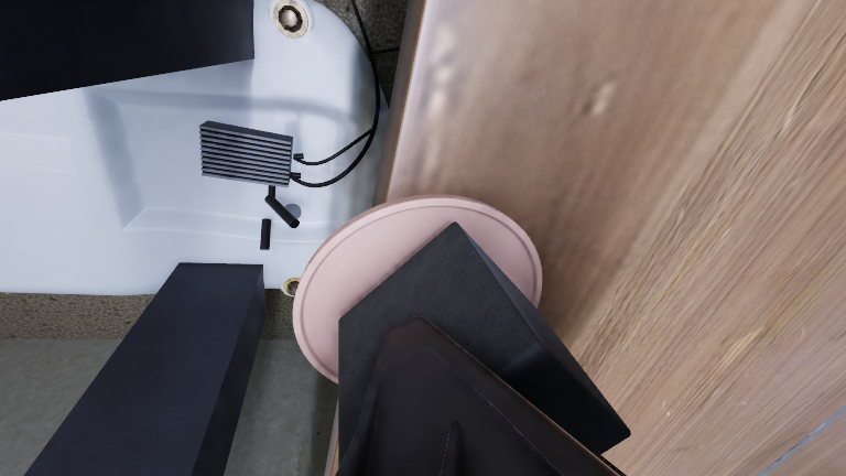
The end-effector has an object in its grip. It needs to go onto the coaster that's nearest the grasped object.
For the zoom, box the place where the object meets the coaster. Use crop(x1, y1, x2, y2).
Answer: crop(220, 26, 670, 476)
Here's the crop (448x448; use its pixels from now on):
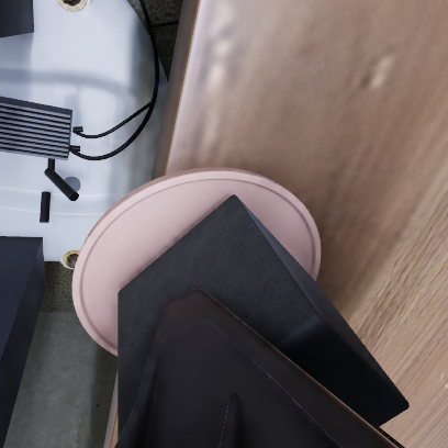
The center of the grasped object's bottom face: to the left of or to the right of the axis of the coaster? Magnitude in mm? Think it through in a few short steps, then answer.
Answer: Leading end at (221, 283), coaster at (204, 284)
Gap along the axis ≈ 4.6 mm
Pushed straight on, it lands at (218, 275)
Its miss has a component of 16.4 px to the right
Scale that way ≈ 2.63 px/mm
Offset = 16.4 / 2.63 = 6.2 mm
=> 6.2 mm right
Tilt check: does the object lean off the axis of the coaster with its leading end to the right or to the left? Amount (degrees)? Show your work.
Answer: Leading end at (221, 283)
10 mm back along its center line: (229, 303)
If it were straight, that would be at (229, 303)
The difference has a component of 0.1 px to the right
At about 2.93 px/mm, that's 0.1 / 2.93 = 0.0 mm
Its rear end leans asin(0.0 / 10) = 0° that way
=> 0°
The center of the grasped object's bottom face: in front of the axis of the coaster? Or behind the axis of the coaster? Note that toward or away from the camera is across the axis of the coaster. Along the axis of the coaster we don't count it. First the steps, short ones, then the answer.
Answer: Leading end at (221, 283), coaster at (204, 284)
Gap along the axis ≈ 4.6 mm
Pushed straight on, it lands at (218, 275)
Its miss has a component of 4.0 px toward the viewer
Scale that way ≈ 1.92 px/mm
Offset = 4.0 / 1.92 = 2.1 mm
=> in front
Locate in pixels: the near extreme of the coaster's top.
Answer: (166, 185)
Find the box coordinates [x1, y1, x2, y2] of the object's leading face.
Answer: [116, 191, 312, 352]
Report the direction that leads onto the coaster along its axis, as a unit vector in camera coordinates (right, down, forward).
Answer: [-0.22, -0.49, 0.84]
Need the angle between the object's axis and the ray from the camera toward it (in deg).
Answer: 45
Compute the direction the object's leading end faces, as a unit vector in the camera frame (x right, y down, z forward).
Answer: [-0.22, -0.48, 0.85]
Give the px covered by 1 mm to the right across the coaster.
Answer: 2.6
